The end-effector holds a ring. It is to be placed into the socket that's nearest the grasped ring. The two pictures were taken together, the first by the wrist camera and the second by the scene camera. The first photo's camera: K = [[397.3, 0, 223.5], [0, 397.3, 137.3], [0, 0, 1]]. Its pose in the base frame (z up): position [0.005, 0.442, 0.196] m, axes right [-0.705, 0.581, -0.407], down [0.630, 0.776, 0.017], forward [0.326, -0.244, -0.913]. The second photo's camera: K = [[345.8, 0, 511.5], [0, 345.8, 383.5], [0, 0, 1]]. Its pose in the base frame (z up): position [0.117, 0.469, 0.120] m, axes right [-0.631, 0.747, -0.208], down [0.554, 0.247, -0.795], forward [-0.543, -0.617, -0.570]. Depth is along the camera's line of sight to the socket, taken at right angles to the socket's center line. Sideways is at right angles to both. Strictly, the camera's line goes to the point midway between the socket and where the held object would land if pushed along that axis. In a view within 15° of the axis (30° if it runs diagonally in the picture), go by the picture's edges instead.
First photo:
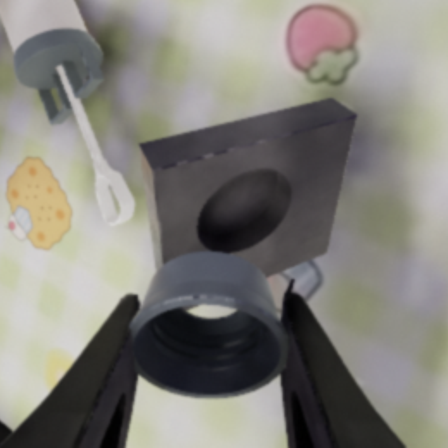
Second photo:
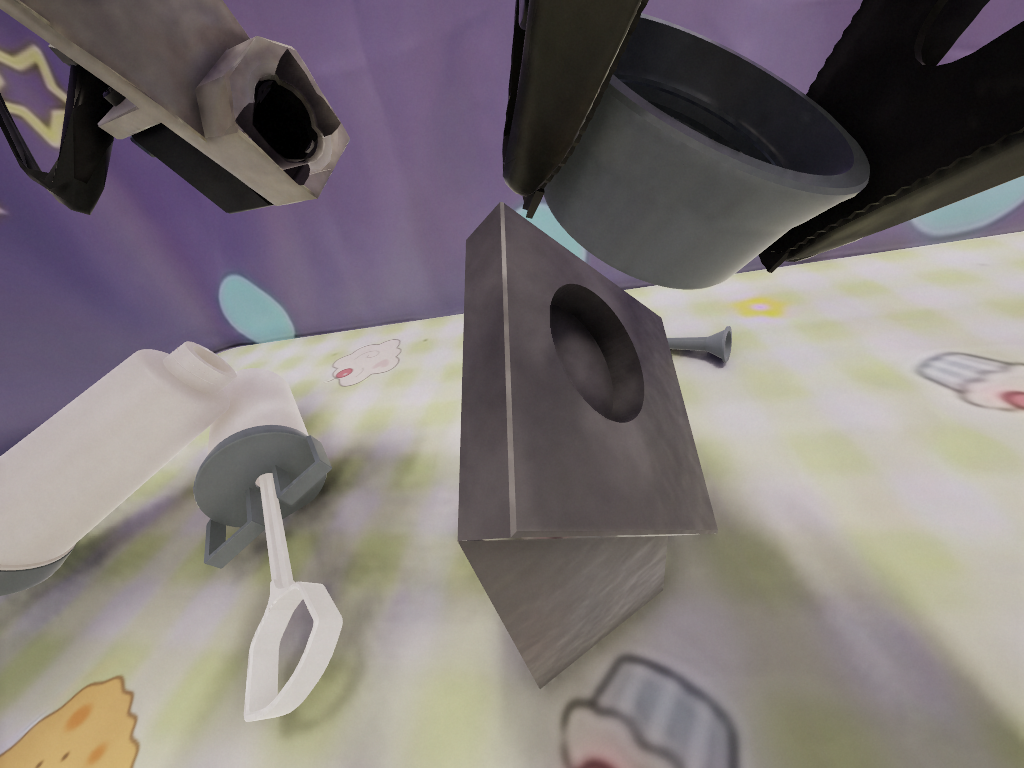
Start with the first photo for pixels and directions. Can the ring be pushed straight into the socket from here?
Not yet. Tilt the ring's tail end 23 degrees to the right and 14 degrees away from the viewer, pivoting on its leading end. Shift the ring 21 mm to the right and 11 mm away from the viewer. Then push it straight in.
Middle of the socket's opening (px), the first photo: [246, 213]
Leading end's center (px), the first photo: [210, 294]
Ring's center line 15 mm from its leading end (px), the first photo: [206, 352]
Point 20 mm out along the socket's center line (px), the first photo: [279, 258]
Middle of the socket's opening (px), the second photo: [601, 350]
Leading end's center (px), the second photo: [640, 212]
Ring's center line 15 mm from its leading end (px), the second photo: [718, 87]
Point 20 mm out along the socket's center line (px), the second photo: [688, 307]
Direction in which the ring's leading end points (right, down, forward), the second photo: [-0.24, 0.48, 0.84]
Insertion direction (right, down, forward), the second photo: [-0.65, 0.34, 0.68]
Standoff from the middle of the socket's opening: 24 mm
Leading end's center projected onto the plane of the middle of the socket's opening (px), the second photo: [526, 298]
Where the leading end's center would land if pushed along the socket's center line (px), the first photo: [177, 229]
